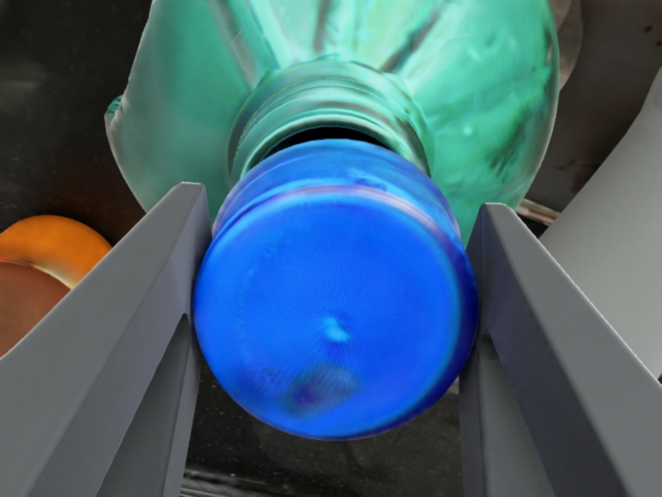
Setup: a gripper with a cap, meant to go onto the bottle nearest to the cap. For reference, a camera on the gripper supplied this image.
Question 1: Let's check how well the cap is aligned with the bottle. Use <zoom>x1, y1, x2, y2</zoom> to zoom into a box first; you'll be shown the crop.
<zoom>180, 97, 580, 497</zoom>
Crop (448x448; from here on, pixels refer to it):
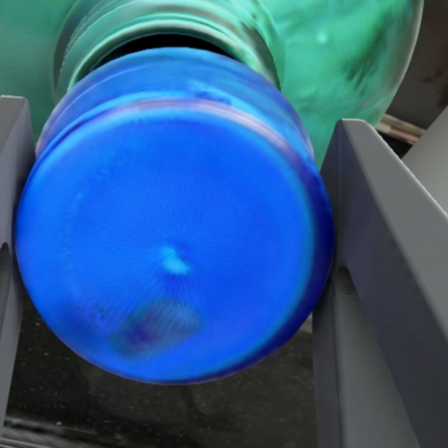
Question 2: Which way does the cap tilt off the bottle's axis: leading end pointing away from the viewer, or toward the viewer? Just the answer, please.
Away
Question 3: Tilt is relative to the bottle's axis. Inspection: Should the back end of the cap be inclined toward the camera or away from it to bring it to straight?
The back end should be inclined 9° away from the camera.
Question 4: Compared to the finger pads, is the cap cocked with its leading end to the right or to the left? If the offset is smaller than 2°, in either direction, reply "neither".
neither
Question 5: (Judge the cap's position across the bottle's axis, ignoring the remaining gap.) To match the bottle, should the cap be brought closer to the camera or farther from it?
Closer
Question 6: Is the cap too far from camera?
Yes
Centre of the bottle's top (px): (168, 126)
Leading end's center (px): (174, 185)
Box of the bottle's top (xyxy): [62, 23, 274, 217]
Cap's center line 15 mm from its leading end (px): (174, 232)
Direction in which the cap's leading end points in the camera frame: [0.00, -0.31, 0.95]
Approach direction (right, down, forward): [0.00, -0.45, 0.89]
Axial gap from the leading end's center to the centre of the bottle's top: 5.5 mm
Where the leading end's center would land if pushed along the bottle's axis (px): (173, 165)
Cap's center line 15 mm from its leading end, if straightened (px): (175, 251)
